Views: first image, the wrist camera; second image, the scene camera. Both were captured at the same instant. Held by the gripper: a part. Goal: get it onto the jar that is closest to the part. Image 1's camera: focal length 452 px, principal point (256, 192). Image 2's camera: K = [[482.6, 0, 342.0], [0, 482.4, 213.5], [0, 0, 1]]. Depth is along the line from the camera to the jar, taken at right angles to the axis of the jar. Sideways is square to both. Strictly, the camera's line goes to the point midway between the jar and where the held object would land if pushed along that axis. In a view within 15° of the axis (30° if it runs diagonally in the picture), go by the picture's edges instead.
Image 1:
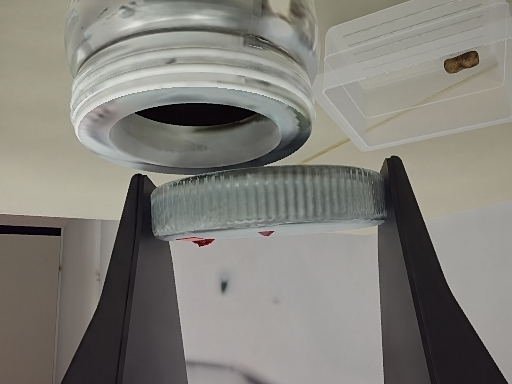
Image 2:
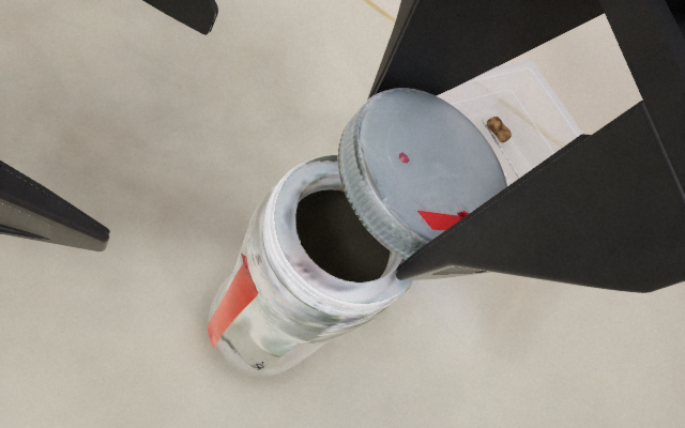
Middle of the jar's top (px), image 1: (197, 141)
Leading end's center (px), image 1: (266, 187)
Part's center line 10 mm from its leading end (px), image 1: (269, 230)
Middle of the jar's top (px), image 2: (353, 225)
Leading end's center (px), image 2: (416, 182)
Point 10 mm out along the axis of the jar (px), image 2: (368, 209)
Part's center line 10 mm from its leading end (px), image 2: (438, 165)
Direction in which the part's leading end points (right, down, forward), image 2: [-0.47, 0.41, 0.78]
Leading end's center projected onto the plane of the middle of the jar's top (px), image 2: (408, 190)
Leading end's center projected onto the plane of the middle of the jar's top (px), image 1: (265, 167)

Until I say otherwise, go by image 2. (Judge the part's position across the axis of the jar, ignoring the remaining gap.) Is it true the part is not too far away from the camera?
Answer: No

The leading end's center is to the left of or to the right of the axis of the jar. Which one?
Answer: Right

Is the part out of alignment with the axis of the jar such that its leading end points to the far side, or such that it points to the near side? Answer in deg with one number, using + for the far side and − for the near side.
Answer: -6
